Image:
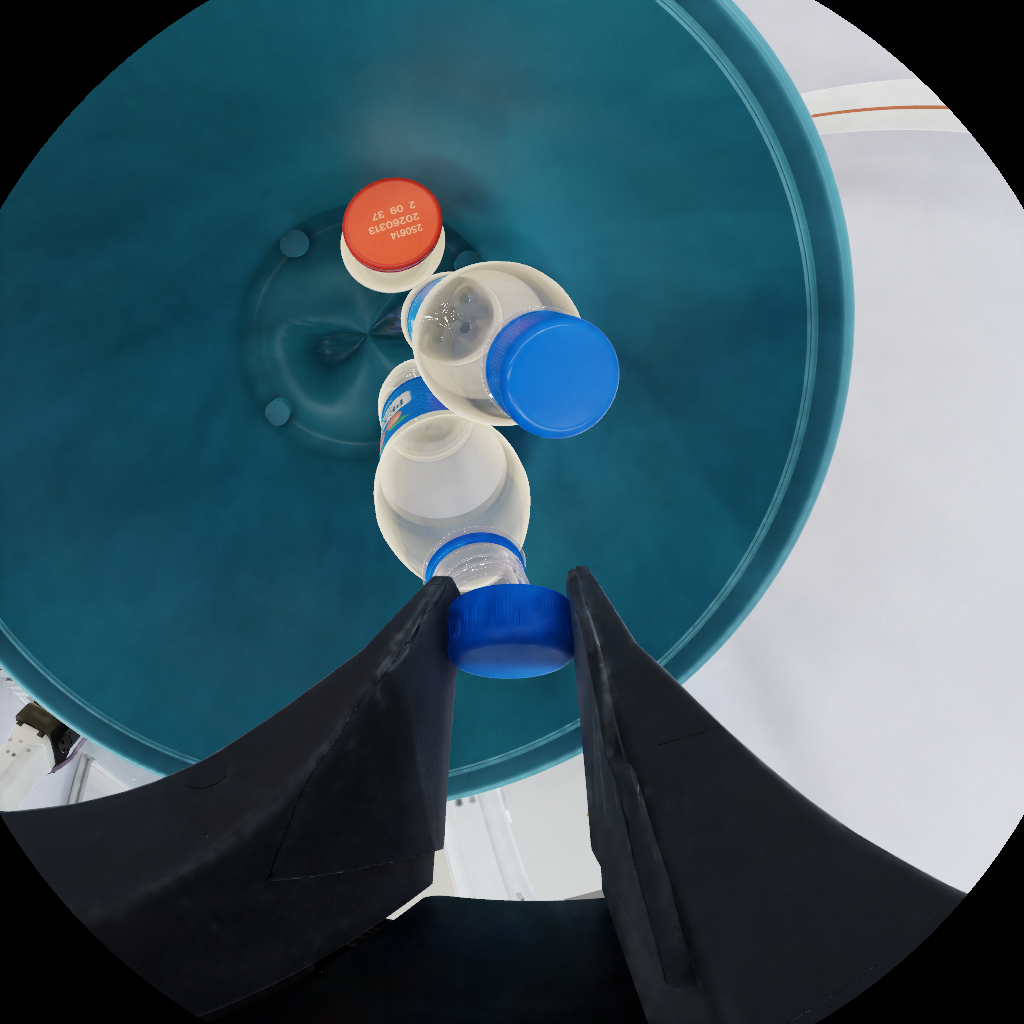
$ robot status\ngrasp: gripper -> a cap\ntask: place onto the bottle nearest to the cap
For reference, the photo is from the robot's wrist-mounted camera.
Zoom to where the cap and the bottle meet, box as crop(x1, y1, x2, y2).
crop(380, 460, 630, 710)
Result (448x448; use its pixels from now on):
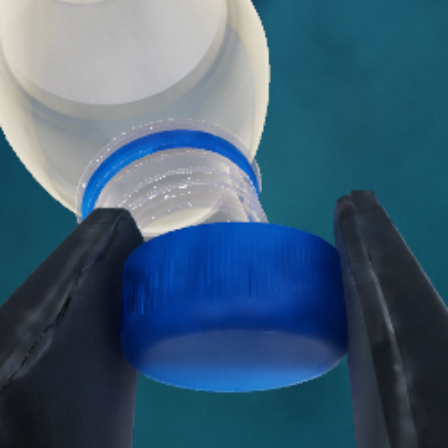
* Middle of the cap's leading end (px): [234, 275]
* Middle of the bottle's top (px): [190, 263]
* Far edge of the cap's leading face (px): [254, 316]
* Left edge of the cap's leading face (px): [126, 282]
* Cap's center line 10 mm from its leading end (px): [235, 343]
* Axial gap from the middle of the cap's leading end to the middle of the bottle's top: 11 mm
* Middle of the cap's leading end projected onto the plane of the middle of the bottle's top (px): [213, 222]
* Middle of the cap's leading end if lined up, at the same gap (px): [208, 317]
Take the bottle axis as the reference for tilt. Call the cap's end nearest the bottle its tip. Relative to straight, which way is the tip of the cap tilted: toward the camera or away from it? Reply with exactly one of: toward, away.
toward
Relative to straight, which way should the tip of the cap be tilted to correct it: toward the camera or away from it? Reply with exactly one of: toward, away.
away
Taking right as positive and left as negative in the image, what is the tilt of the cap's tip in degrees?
17°
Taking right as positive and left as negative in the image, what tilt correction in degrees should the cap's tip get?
-17°
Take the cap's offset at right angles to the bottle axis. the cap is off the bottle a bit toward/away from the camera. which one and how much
toward, 7 mm
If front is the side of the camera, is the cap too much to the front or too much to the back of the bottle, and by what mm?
Too much to the front, 7 mm.
